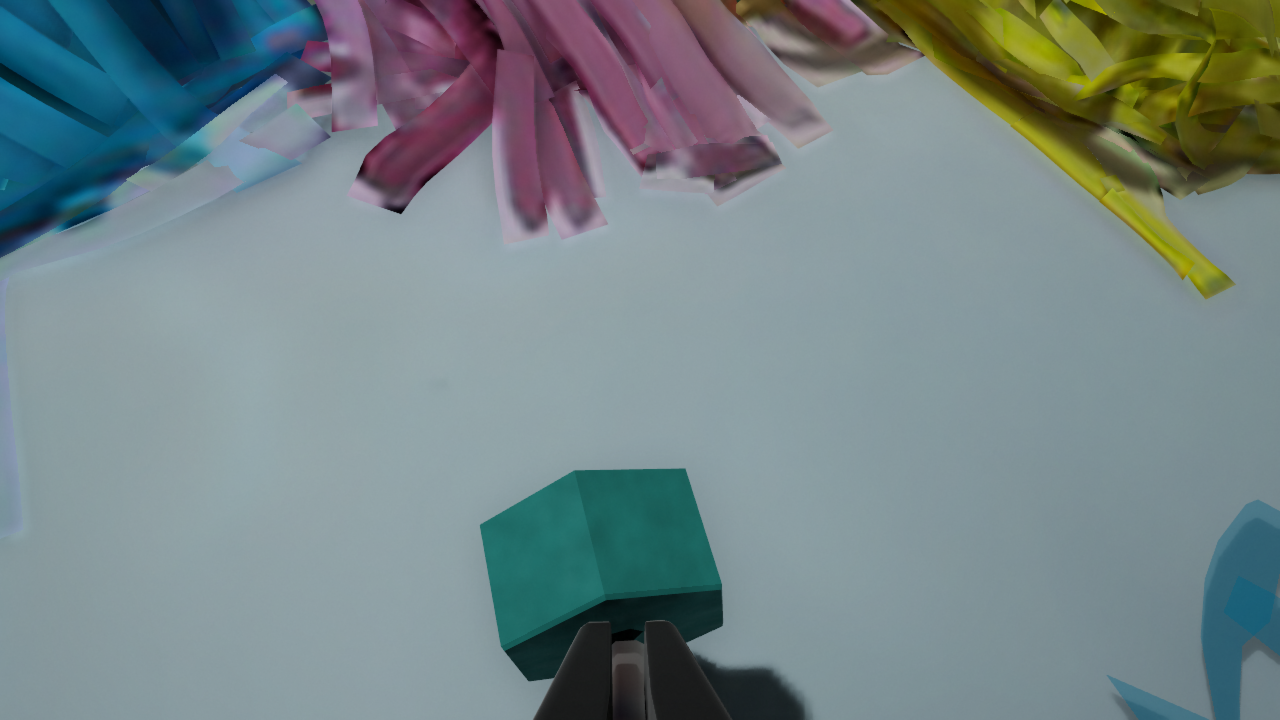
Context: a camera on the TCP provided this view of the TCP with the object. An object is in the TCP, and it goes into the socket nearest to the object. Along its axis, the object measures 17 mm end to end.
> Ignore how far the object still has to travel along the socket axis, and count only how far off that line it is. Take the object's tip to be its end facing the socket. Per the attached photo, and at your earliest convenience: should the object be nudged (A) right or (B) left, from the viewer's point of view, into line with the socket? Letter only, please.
B

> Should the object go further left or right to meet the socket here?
left

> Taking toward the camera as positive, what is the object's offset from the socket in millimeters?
3.2 mm

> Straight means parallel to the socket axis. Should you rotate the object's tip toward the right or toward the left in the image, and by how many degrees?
Toward the left, 13°

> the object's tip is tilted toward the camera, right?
no

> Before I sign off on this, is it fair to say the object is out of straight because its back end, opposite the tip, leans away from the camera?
No

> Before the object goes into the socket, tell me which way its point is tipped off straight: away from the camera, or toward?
Away
